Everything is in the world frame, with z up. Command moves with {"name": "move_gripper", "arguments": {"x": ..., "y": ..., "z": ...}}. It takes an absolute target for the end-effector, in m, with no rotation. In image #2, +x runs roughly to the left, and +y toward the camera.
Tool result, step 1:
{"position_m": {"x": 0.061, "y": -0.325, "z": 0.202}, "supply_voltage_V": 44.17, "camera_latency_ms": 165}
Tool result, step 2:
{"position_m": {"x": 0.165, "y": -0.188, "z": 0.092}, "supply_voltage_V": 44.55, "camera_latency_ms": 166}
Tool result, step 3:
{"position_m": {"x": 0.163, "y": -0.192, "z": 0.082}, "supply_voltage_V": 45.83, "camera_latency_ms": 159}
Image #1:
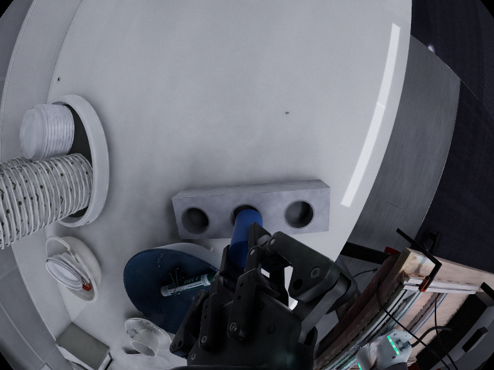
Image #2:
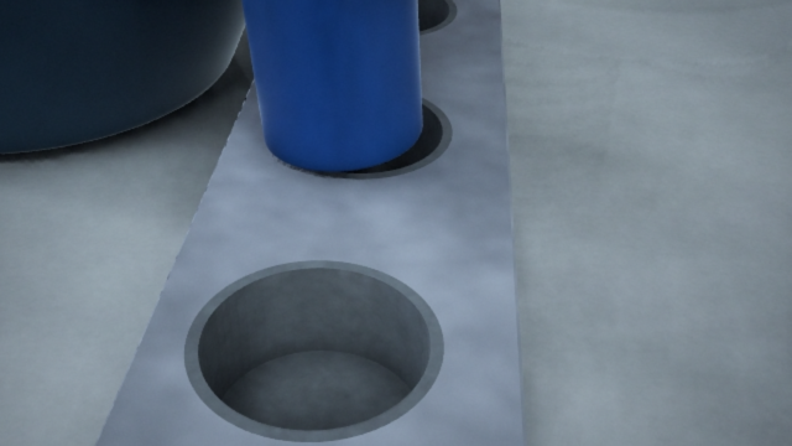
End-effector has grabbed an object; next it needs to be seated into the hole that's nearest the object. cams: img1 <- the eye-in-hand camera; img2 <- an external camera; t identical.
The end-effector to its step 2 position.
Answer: {"name": "move_gripper", "arguments": {"x": 0.165, "y": -0.188, "z": 0.092}}
